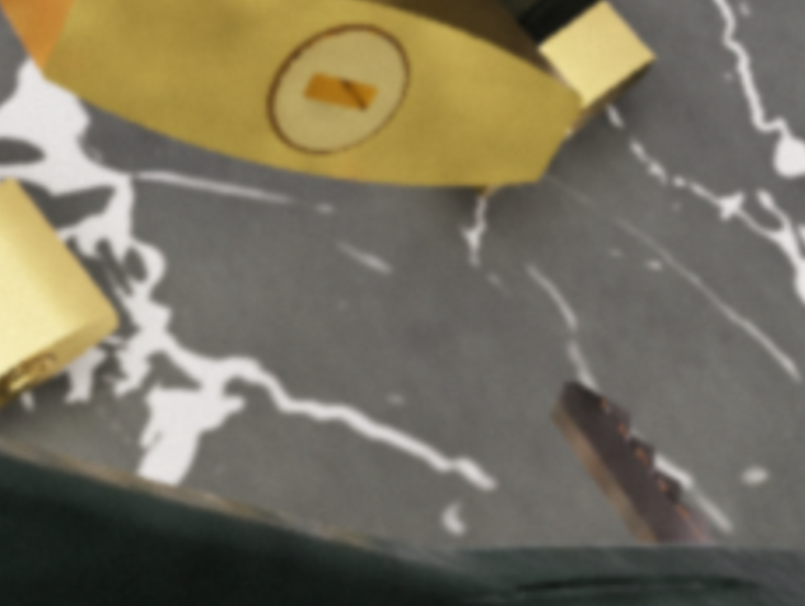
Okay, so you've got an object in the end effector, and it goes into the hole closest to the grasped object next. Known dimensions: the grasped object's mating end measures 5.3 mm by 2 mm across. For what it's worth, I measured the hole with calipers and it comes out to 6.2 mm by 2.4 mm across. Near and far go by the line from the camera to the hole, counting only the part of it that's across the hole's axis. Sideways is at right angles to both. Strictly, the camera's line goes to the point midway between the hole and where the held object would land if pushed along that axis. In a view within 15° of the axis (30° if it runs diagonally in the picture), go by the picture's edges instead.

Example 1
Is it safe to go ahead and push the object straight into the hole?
No. Tilt the object's tail end 2 degrees farther from the camera, pivoting on its leading end. Twist it 14 degrees clockwise, as seen from its tail end. Shift the object 4 mm closer to the camera. Then guide it straight in.
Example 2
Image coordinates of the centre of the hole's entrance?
[340, 92]
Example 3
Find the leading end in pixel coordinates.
[565, 390]
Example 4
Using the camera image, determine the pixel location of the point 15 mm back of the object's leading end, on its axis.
[670, 535]
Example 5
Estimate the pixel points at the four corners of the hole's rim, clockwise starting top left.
[313, 72], [379, 86], [366, 111], [300, 97]
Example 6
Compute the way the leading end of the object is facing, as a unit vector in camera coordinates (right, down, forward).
[-0.49, -0.62, 0.61]
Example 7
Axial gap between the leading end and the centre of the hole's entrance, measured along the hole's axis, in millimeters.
33 mm
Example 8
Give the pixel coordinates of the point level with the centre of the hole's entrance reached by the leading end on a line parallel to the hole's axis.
[365, 125]
